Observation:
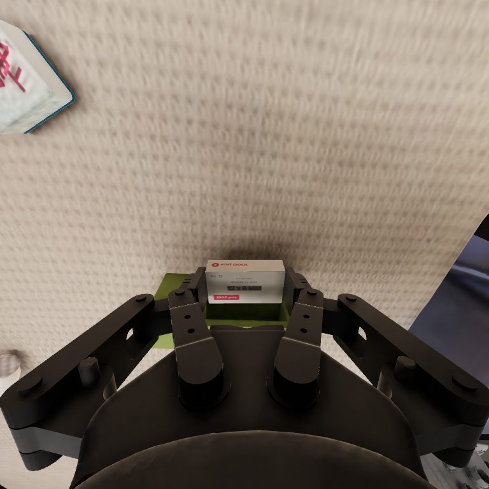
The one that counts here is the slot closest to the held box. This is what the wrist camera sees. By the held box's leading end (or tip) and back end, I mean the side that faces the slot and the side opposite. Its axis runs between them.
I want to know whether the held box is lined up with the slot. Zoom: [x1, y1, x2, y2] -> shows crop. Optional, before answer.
[180, 210, 340, 370]
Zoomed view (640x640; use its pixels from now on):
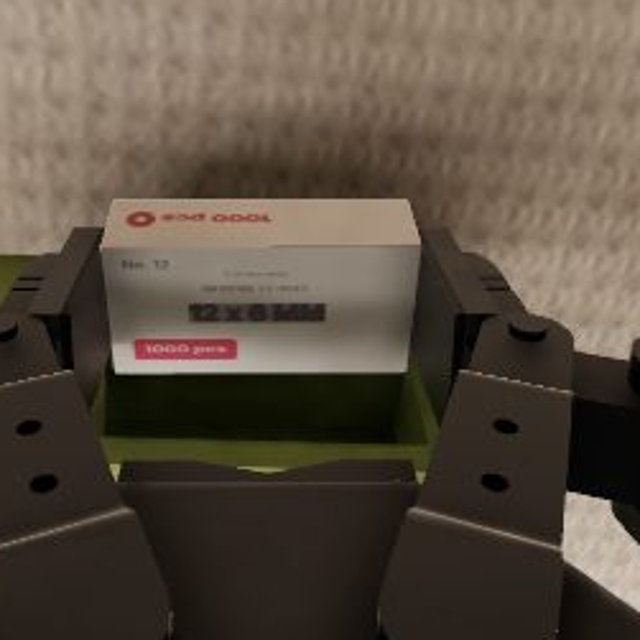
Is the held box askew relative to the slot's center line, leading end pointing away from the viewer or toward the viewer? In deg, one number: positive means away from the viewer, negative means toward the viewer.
1
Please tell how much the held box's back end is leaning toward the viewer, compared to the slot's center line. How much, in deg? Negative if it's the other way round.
1
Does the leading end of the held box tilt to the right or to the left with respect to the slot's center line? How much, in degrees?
4° right
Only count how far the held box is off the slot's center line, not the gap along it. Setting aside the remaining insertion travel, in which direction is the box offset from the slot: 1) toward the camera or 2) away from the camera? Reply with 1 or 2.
2
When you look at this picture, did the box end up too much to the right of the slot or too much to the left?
left
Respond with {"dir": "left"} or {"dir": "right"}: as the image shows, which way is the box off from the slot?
{"dir": "left"}
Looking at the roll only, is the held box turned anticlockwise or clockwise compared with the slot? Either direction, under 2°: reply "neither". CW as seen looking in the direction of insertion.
neither
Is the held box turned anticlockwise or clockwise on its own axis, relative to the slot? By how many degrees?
1° clockwise
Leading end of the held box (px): (260, 346)
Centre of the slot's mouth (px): (259, 397)
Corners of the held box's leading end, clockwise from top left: (124, 320), (394, 319), (406, 374), (114, 374)
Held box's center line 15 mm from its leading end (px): (260, 286)
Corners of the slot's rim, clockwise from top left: (104, 353), (407, 363), (429, 445), (88, 436)
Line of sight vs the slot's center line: 44°
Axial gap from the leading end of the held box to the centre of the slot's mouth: 3 mm
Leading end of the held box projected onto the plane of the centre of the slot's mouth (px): (259, 358)
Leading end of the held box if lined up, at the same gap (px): (260, 385)
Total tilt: 4°
